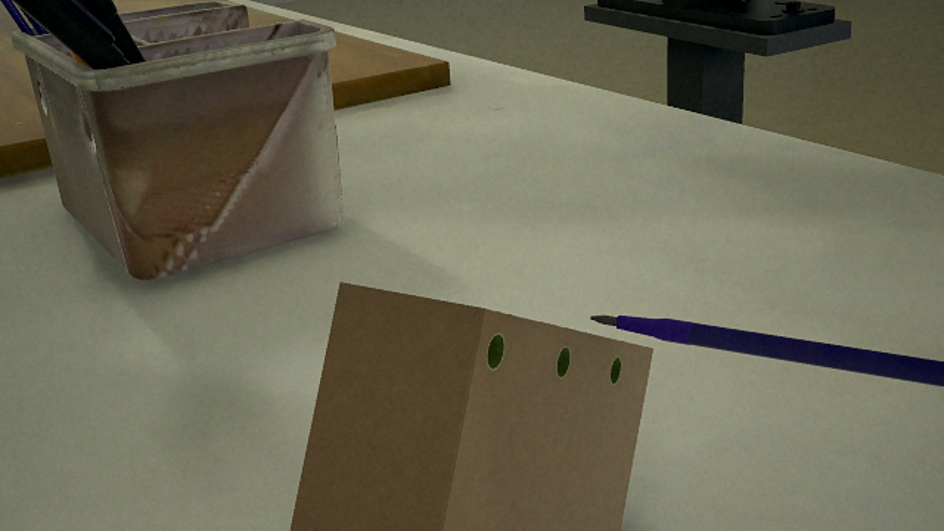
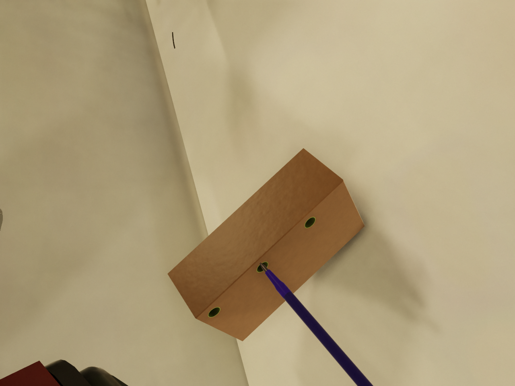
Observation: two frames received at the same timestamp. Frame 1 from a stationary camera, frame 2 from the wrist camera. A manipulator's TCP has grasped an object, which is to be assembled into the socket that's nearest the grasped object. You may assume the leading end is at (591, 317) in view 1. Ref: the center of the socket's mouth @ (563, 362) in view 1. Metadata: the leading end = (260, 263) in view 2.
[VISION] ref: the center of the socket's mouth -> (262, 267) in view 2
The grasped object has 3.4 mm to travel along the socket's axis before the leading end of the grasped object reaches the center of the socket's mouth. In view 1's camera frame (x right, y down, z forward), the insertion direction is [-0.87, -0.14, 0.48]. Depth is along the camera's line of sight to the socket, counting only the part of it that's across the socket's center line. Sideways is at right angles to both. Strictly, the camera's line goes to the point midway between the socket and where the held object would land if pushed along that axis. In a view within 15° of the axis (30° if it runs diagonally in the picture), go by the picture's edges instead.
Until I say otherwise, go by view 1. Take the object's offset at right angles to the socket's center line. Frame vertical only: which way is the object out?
Toward the top
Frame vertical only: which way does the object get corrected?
Toward the bottom
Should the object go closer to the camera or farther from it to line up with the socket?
Closer
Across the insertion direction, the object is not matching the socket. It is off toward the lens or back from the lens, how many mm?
Back from the lens, 1 mm.
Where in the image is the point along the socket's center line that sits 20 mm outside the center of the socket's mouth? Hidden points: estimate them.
(665, 382)
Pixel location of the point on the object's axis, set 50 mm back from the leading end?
(871, 362)
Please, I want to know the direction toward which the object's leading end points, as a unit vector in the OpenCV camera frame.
[-0.87, -0.13, 0.47]
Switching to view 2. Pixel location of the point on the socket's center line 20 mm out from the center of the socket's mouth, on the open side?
(289, 299)
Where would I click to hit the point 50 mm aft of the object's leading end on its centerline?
(340, 356)
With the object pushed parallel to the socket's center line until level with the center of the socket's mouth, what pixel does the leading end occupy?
(255, 258)
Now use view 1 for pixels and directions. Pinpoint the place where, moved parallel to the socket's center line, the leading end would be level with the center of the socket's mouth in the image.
(574, 314)
